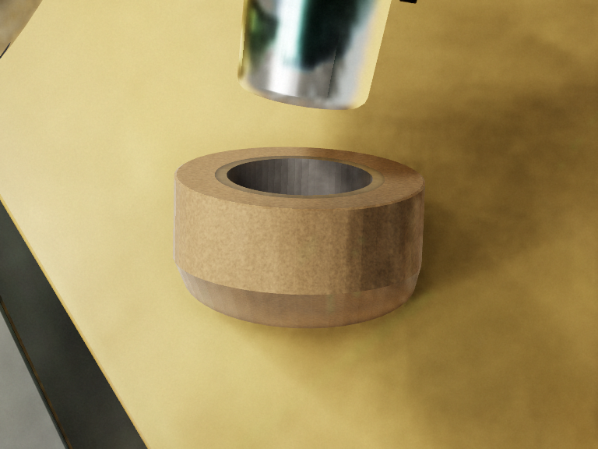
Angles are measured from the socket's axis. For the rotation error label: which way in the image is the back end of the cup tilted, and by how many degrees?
Right, 7.5°

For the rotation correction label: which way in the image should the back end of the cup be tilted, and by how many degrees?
Left, 7.5°

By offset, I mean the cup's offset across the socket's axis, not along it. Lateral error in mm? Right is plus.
-1 mm

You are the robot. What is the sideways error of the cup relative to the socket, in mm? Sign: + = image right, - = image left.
-1 mm

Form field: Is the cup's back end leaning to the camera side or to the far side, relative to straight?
The back end leans 2.6° to the far side.

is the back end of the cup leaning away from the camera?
yes
